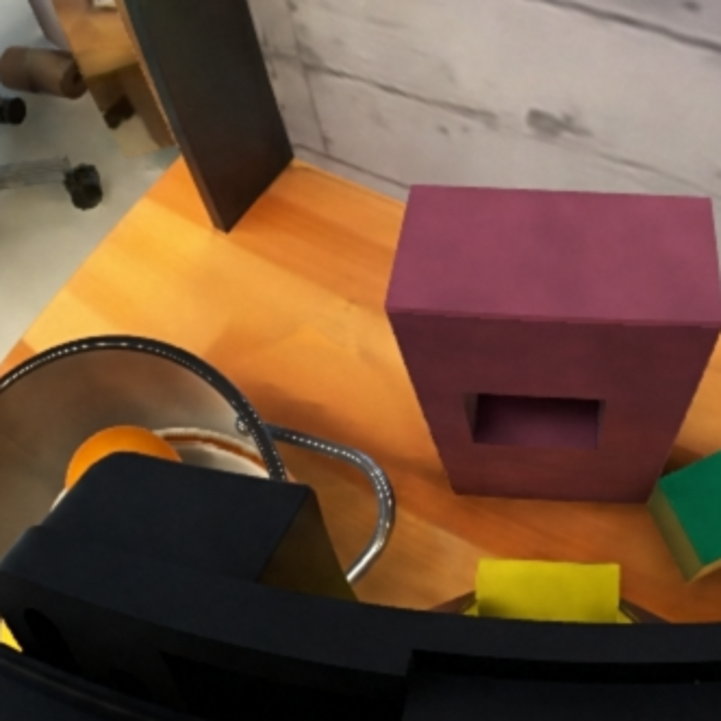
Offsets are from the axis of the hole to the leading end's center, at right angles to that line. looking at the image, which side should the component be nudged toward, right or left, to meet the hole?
left

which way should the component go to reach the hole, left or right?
left

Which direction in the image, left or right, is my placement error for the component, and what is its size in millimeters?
Right, 5.5 mm

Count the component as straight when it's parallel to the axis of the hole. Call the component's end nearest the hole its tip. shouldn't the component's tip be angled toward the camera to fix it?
no

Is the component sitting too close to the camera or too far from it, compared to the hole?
Too far

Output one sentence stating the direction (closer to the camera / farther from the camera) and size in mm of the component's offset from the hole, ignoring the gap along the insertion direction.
The component is 2.3 mm farther from the camera.

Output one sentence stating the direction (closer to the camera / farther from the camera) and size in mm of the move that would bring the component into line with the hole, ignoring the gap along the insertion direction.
Move it 2.3 mm closer to the camera.
